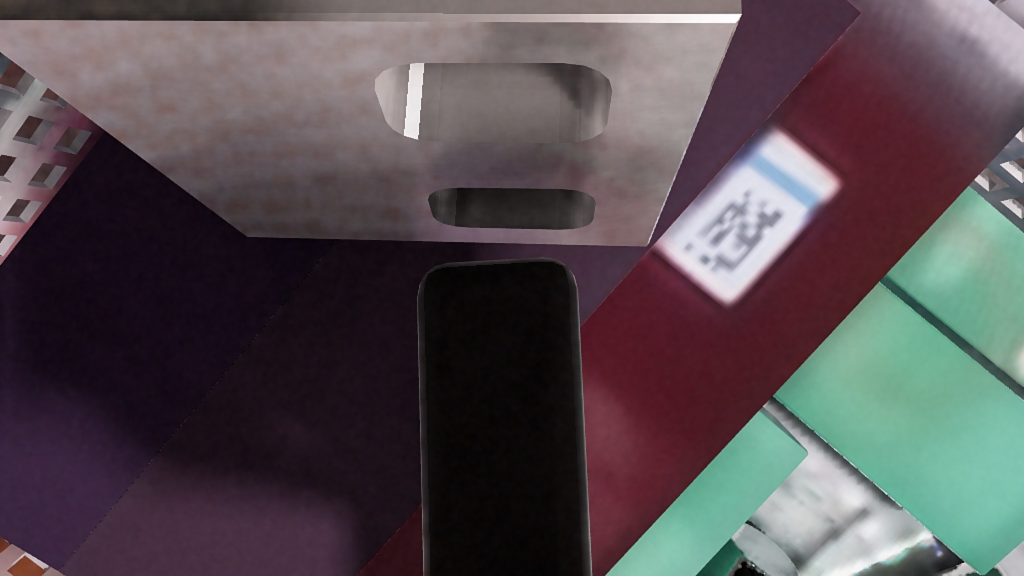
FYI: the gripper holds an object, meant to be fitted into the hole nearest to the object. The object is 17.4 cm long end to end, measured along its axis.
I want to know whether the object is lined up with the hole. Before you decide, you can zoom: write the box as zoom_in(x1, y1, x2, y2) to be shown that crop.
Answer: zoom_in(220, 26, 770, 576)
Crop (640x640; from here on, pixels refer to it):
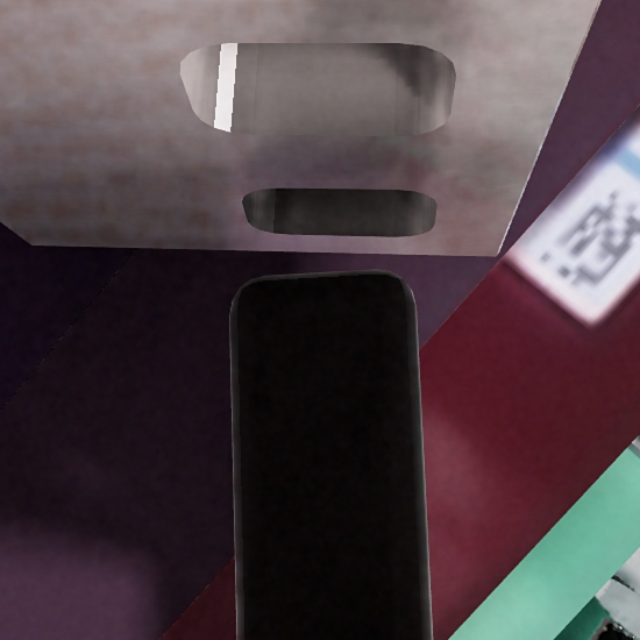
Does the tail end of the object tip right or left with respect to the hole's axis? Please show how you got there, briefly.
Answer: Leading end at (321, 279)
30 mm back along its center line: (330, 517)
If it were straight, that would be at (309, 517)
The difference has a component of 21.1 px right
At about 8.21 px/mm, that's 21.1 / 8.21 = 2.6 mm
Its tail end leans asin(2.6 / 30) = 5° that way, so its leading end points left
Final answer: right
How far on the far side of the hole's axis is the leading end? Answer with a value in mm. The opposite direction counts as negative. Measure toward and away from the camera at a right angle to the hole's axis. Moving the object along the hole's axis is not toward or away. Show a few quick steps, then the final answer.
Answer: Leading end at (321, 279), hole at (338, 214)
Gap along the axis ≈ 7.7 mm
Pushed straight in, it lands at (324, 223)
Its miss has a component of 10.3 px farther from the camera
Scale that way ≈ 2.56 px/mm
Offset = 10.3 / 2.56 = 4.0 mm
Final answer: 4.0
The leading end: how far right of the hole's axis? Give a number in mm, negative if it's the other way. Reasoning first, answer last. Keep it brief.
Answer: Leading end at (321, 279), hole at (338, 214)
Gap along the axis ≈ 7.7 mm
Pushed straight in, it lands at (324, 223)
Its miss has a component of 14.1 px left
Scale that way ≈ 7.72 px/mm
Offset = 14.1 / 7.72 = 1.8 mm
Final answer: -1.8
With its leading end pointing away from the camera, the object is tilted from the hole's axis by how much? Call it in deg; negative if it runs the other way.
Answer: -1
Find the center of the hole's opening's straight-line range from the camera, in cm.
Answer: 11.0 cm
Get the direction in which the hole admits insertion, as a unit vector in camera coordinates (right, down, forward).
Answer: [0.04, -0.97, 0.24]
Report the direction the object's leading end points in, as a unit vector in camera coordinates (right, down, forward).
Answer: [-0.04, -0.97, 0.22]
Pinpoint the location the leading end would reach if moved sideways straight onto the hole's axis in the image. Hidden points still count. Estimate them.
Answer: (336, 272)
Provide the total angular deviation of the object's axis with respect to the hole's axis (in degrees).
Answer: 5
